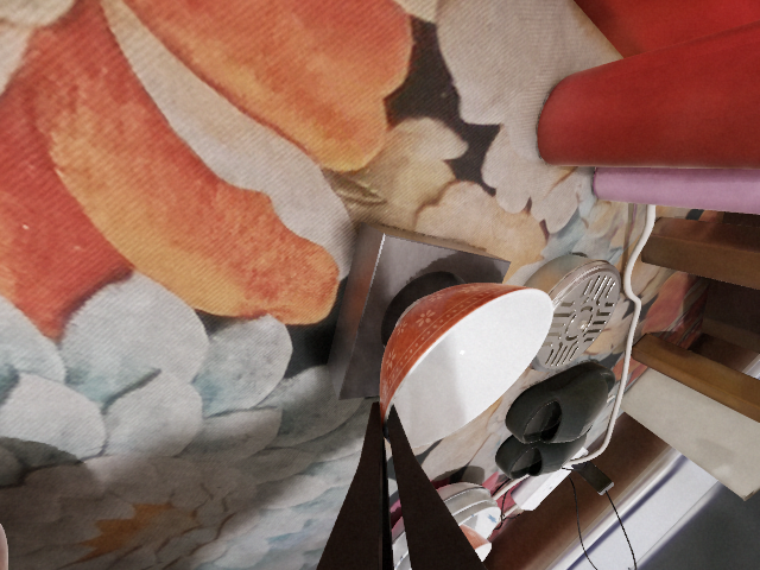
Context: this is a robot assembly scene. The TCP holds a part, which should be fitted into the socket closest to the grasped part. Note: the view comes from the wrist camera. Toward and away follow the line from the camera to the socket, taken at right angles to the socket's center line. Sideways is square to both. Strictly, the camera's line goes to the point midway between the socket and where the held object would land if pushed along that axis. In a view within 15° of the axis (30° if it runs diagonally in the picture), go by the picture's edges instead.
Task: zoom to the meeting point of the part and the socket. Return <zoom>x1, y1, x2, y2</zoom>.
<zoom>280, 200, 510, 430</zoom>
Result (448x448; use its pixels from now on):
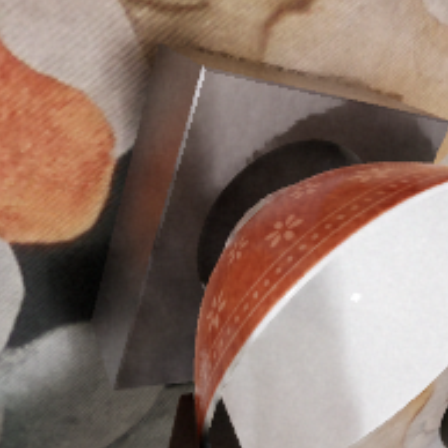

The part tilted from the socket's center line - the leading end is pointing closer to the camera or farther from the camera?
closer

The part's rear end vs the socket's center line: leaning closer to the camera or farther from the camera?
farther

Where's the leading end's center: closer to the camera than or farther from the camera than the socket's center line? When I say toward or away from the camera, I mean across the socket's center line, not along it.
closer

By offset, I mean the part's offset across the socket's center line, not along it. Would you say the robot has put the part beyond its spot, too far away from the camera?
No

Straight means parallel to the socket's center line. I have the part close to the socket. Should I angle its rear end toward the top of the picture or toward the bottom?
Top

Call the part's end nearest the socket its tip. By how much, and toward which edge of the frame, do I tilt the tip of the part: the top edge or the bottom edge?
2.2° toward the bottom edge
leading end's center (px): (278, 238)
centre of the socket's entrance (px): (290, 234)
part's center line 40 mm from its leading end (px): (360, 324)
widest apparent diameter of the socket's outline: 204 px
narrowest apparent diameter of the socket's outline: 144 px
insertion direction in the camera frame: [-0.39, -0.39, 0.83]
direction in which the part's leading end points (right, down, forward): [-0.46, -0.51, 0.73]
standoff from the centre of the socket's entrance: 5 mm
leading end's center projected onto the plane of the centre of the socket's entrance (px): (271, 231)
